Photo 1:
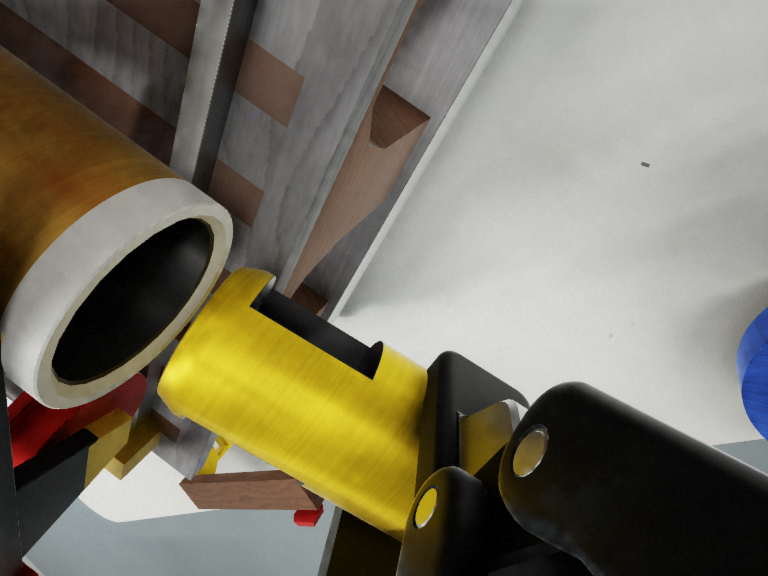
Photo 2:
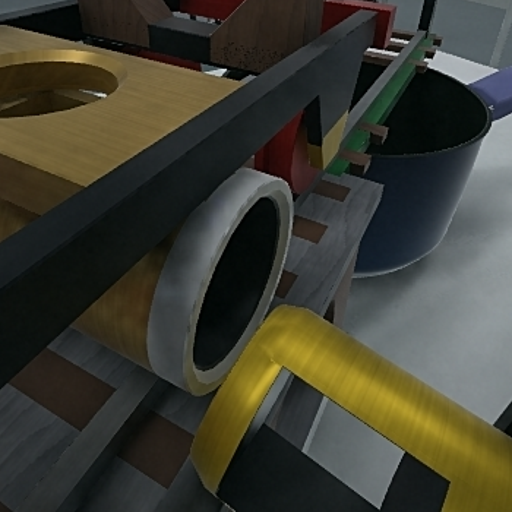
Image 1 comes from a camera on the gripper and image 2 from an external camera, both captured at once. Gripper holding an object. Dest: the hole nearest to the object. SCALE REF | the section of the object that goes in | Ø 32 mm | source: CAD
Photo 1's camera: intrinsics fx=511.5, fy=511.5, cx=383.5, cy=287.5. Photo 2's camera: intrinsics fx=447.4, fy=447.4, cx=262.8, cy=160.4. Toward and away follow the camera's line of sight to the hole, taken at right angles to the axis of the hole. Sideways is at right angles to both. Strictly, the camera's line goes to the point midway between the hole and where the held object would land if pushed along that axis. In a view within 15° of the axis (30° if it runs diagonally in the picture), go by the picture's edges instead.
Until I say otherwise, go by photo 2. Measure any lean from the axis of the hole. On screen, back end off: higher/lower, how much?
Lower, 8.2°

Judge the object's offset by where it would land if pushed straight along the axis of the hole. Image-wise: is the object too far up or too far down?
Too far down

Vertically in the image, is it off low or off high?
Low

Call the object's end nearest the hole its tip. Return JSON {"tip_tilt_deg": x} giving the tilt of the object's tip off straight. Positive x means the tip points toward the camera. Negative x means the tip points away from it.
{"tip_tilt_deg": 5.5}
